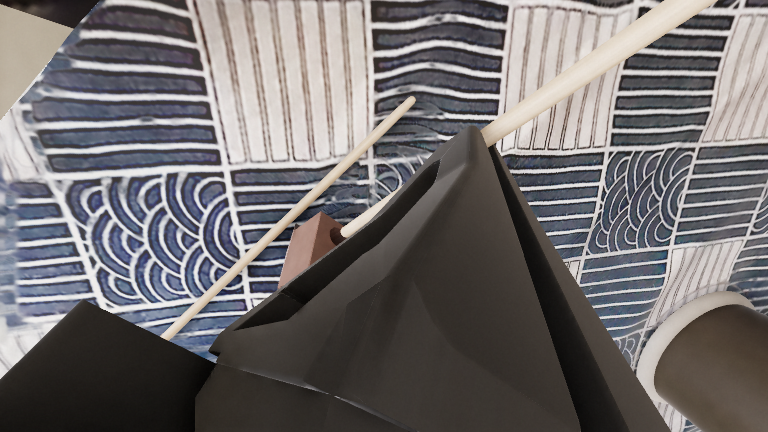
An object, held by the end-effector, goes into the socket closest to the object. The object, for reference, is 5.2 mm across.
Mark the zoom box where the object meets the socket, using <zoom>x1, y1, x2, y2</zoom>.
<zoom>300, 190, 400, 290</zoom>
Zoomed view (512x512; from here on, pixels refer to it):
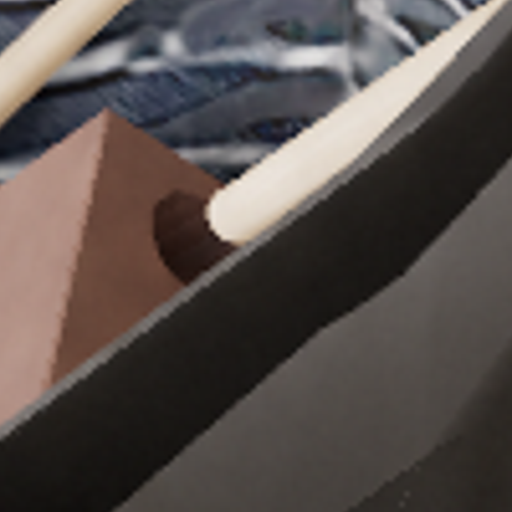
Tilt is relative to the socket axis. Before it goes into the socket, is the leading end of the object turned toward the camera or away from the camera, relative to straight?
away
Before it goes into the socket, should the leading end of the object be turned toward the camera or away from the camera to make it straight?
toward
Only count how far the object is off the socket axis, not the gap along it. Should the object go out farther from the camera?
Yes
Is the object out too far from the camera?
No
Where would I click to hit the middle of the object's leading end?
(231, 218)
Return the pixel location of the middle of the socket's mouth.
(195, 242)
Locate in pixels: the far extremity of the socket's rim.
(226, 223)
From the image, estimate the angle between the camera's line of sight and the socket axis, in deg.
50°
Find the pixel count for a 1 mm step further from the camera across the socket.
6.8
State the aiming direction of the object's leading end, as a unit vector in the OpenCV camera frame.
[-0.57, 0.36, 0.74]
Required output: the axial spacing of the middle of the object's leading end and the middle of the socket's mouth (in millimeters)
8.3 mm
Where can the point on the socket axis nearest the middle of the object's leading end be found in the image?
(254, 205)
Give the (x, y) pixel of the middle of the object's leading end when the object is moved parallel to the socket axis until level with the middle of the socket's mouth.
(172, 255)
